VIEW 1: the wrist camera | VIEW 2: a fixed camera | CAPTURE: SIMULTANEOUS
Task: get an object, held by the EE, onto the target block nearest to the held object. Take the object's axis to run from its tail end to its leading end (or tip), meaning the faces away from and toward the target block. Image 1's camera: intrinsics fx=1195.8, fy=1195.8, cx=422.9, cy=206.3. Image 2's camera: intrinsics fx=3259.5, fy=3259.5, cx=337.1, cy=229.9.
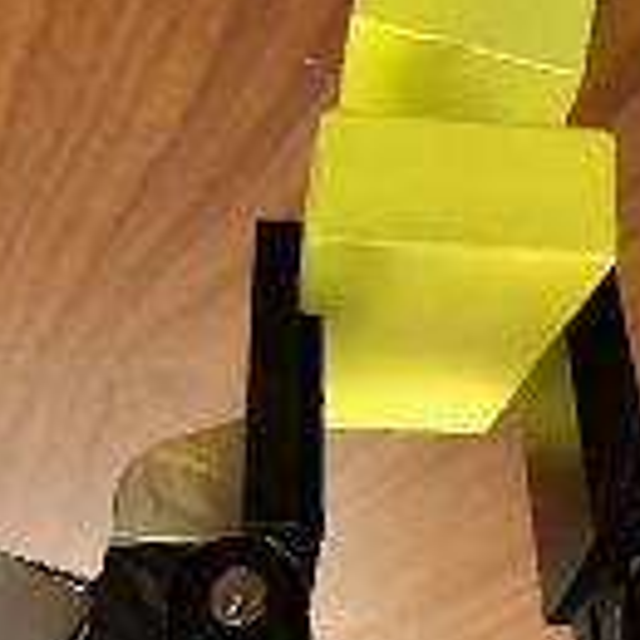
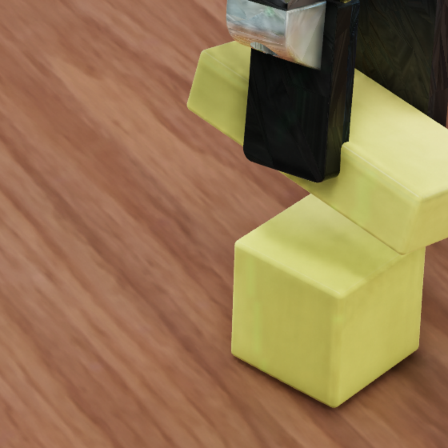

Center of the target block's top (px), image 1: (447, 125)
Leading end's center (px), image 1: (422, 241)
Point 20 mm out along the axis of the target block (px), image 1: (417, 256)
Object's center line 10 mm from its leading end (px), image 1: (422, 321)
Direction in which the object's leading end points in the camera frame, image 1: [-0.01, -0.90, 0.43]
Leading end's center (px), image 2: (334, 166)
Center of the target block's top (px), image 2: (330, 238)
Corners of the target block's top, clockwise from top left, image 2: (231, 239), (321, 181), (429, 236), (340, 297)
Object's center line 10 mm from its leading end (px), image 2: (347, 125)
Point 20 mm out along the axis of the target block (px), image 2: (334, 158)
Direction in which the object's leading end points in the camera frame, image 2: [-0.28, 0.83, 0.49]
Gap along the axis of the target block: 18 mm
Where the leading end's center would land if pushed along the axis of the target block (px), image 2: (330, 237)
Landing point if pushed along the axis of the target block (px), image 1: (449, 125)
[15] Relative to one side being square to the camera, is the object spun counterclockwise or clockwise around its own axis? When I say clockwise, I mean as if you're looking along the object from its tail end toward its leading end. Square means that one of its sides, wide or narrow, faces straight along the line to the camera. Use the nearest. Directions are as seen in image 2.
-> Clockwise
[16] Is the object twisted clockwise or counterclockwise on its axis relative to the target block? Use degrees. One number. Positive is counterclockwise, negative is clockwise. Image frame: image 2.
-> -1
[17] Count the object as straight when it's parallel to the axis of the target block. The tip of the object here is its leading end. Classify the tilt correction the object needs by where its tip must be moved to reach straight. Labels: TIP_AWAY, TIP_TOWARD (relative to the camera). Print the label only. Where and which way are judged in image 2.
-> TIP_AWAY
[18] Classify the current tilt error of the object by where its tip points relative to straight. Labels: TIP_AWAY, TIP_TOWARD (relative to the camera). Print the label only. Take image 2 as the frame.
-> TIP_TOWARD
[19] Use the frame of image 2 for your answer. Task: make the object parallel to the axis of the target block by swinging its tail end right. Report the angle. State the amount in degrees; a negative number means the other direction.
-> -14
